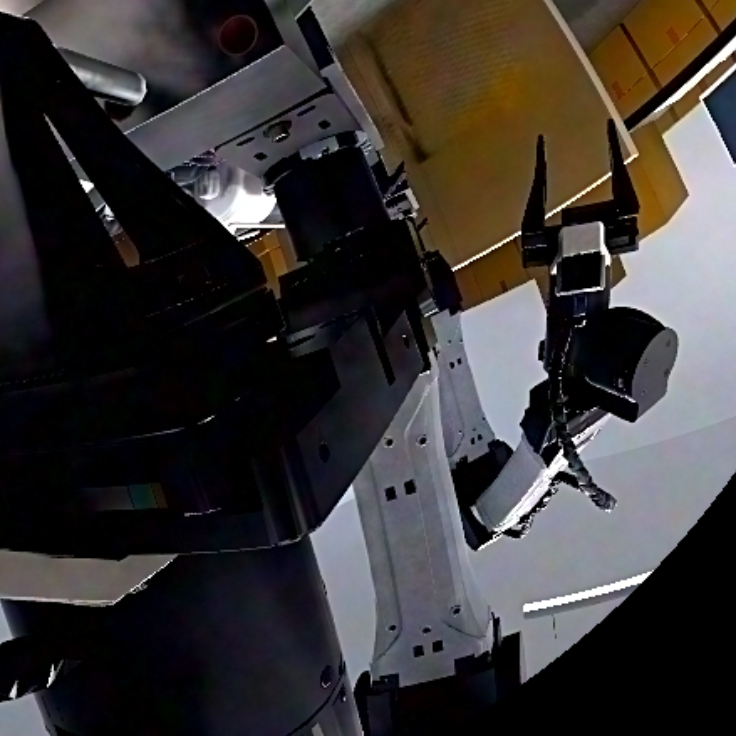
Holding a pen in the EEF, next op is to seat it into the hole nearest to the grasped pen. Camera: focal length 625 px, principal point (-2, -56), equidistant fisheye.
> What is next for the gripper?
Swing the pen's rear end 6.7° toward the top of the picture and 3.7° nearer to the camera, pivoting on its leading end. Move the pen 4.6 mm toward the bottom of the picture and 5.8 mm further from the camera. Then slide it straight in.

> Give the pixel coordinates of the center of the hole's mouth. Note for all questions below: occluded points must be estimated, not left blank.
(120, 102)

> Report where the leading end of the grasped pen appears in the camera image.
(132, 89)

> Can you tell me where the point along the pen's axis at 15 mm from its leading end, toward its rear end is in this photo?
(96, 79)

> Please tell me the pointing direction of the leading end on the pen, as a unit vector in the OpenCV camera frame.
[0.76, 0.34, 0.55]

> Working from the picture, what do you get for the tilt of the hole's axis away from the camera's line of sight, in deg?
36.6

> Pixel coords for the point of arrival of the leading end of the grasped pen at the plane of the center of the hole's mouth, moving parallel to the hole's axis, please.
(142, 94)

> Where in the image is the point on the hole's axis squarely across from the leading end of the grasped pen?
(110, 97)
